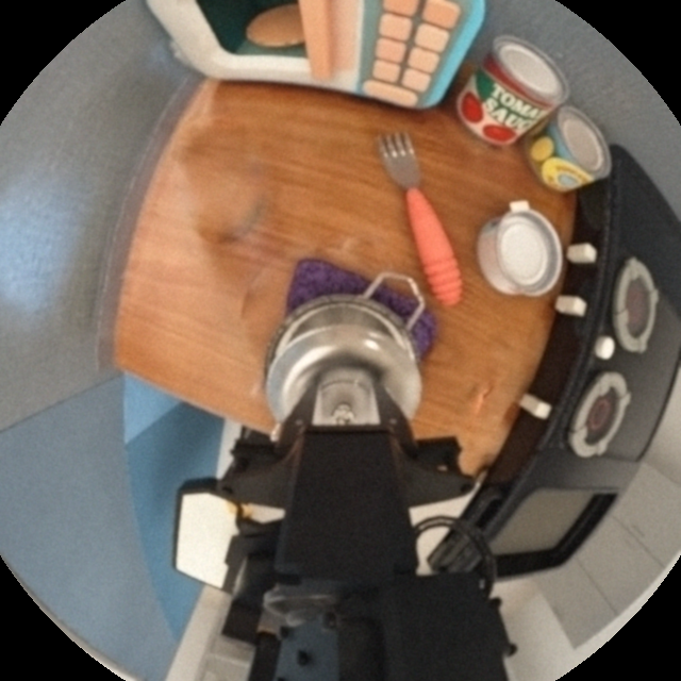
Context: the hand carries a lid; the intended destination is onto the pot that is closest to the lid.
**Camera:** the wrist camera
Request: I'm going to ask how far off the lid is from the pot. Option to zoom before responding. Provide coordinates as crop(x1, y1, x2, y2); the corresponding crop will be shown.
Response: crop(150, 270, 460, 580)
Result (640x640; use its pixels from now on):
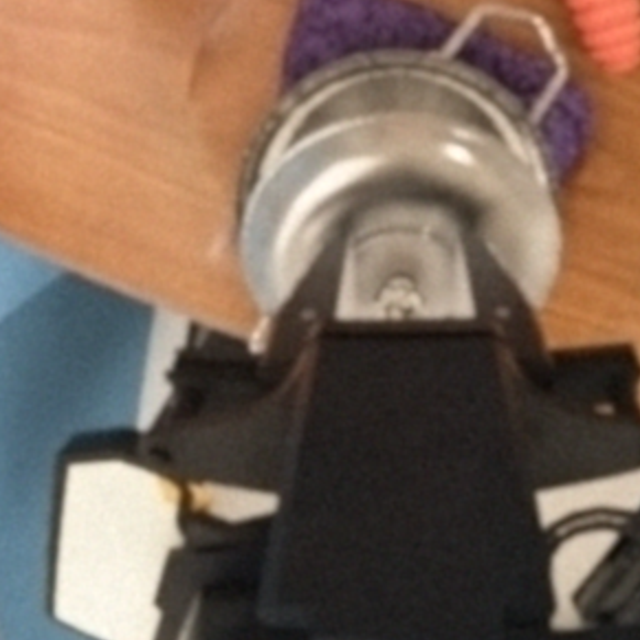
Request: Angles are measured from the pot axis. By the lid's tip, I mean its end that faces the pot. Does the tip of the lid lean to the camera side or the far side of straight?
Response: It leans to the camera side, by 14°.
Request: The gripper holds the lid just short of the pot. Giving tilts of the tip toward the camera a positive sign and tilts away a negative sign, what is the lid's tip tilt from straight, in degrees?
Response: +14°
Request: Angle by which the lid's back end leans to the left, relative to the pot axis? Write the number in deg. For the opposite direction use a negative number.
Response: 0
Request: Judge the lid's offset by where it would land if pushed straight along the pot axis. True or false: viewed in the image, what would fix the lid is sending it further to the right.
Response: False
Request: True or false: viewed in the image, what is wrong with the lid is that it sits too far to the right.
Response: True
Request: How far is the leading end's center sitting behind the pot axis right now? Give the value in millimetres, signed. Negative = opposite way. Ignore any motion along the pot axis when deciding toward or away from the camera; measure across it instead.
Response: 9.5
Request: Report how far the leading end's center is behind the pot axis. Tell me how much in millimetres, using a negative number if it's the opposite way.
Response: 9.5
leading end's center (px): x=400, y=263
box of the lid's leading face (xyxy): [241, 111, 558, 373]
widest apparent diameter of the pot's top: 321 px
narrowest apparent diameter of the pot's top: 309 px
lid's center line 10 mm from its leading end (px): x=399, y=283
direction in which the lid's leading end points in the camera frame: [0.01, -0.40, 0.91]
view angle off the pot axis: 17 degrees
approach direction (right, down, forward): [0.01, -0.17, 0.99]
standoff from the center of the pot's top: 11.4 mm
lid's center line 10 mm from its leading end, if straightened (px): x=400, y=276
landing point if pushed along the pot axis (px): x=399, y=249
